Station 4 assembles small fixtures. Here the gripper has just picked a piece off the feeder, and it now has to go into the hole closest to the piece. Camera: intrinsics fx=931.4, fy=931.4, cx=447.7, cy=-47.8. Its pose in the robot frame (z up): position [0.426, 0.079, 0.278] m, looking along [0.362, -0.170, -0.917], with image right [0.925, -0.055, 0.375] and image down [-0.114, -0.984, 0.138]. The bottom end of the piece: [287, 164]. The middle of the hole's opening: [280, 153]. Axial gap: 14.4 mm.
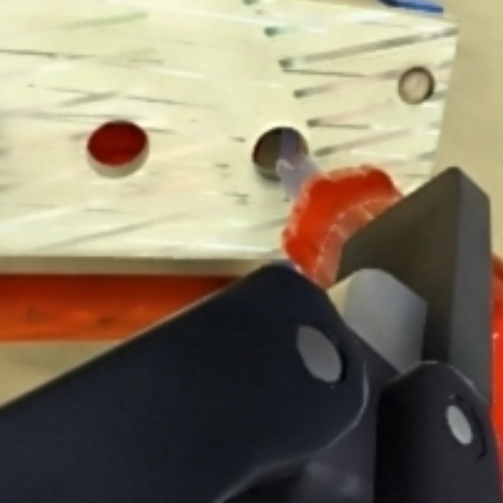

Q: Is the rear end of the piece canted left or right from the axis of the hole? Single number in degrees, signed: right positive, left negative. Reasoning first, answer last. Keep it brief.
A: Leading end at [287, 164]
50 mm back along its center line: [339, 219]
If it were straight, that would be at [341, 252]
The difference has a component of 1.1 px left
At about 4.98 px/mm, that's 1.1 / 4.98 = 0.2 mm
Its rear end leans asin(0.2 / 50) = 0° that way
Final answer: 0

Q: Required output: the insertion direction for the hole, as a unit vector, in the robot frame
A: [0.00, 0.00, -1.00]

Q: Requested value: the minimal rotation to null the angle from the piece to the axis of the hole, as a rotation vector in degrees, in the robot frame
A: [8, 0, 0]

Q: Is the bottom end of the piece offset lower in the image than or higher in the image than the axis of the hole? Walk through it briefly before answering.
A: Leading end at [287, 164], hole at [280, 153]
Gap along the axis ≈ 14.4 mm
Pushed straight in, it lands at [275, 145]
Its miss has a component of 9.0 px toward the top of the picture
Scale that way ≈ 3.66 px/mm
Offset = 9.0 / 3.66 = 2.5 mm
Final answer: Higher

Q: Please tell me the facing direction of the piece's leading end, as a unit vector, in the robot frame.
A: [0.00, -0.13, -0.99]

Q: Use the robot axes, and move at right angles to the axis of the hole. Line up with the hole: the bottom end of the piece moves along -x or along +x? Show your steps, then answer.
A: Move right ≈ 1.3 mm, along [1.00, -0.06, 0.00]
Move toward the bottom of the picture ≈ 2.5 mm, along [-0.06, -1.00, 0.00]
x: 1.3 × 1.0 + 2.5 × -0.06 = 1.2 mm
Final answer: +x

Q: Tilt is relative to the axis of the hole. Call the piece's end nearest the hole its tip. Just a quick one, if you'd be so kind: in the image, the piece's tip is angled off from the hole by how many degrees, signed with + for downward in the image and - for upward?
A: +8°

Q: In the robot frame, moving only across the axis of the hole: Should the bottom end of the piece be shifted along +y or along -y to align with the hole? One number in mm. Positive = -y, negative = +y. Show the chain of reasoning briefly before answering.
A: Move right ≈ 1.3 mm, along [1.00, -0.06, 0.00]
Move toward the bottom of the picture ≈ 2.5 mm, along [-0.06, -1.00, 0.00]
y: 1.3 × -0.06 + 2.5 × -1.0 = -2.6 mm
Final answer: +2.6

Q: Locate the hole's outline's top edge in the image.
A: [279, 126]

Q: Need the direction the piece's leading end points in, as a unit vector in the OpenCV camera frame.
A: [-0.37, -0.01, 0.93]
